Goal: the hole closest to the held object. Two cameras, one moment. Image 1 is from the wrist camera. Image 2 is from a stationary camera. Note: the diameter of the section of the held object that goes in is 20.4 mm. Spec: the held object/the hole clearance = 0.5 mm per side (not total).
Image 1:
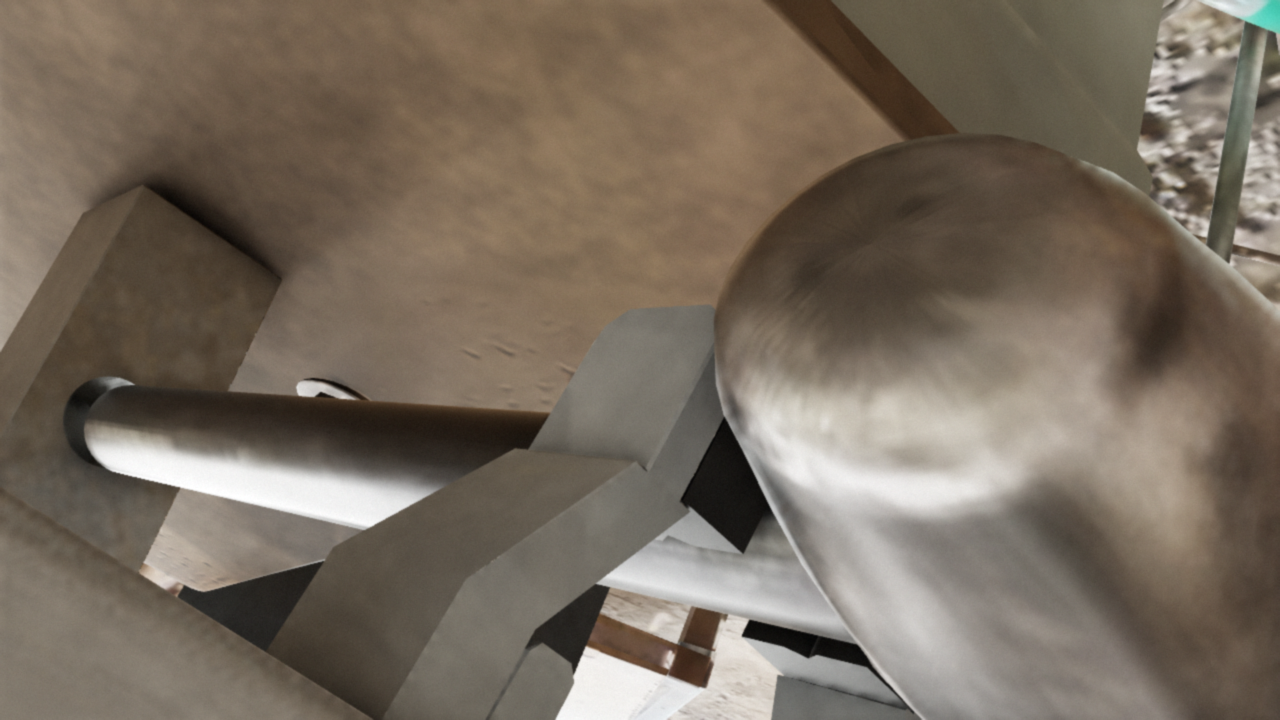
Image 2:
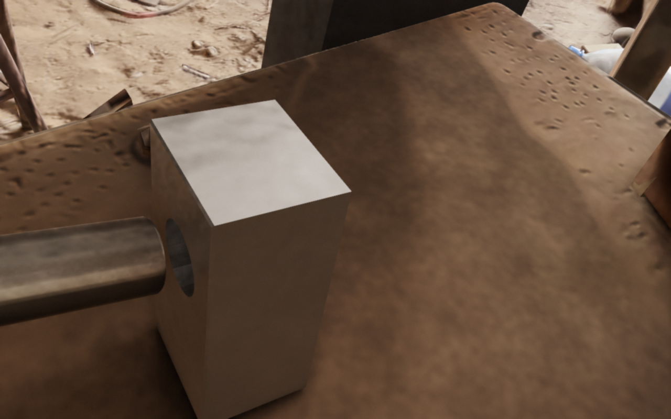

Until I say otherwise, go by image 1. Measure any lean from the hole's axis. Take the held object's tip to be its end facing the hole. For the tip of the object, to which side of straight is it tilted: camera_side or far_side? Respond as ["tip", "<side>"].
["tip", "far_side"]
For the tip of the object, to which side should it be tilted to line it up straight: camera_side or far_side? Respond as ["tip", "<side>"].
["tip", "camera_side"]
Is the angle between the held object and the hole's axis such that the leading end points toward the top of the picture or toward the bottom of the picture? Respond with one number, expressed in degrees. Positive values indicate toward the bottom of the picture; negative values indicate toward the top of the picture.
-6
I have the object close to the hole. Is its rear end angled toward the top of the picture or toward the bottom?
Bottom
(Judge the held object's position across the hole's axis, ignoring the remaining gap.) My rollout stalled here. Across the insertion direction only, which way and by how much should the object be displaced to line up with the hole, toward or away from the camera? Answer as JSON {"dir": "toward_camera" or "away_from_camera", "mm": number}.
{"dir": "toward_camera", "mm": 1.1}
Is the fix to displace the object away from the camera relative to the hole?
No
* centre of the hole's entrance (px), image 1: [110, 422]
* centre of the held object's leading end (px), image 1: [130, 429]
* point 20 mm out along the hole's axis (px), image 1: [150, 414]
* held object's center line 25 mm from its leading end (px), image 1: [170, 435]
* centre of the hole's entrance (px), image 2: [179, 257]
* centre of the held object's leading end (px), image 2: [151, 255]
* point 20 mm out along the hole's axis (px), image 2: [99, 279]
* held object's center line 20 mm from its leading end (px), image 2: [68, 269]
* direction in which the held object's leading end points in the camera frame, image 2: [0.80, -0.12, 0.59]
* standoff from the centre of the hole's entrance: 6.6 mm
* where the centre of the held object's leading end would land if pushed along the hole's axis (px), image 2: [176, 248]
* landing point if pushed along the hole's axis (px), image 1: [117, 431]
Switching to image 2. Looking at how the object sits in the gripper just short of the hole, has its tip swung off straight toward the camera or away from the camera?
Its tip has swung 8° away from the camera.
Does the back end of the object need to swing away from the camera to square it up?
Yes
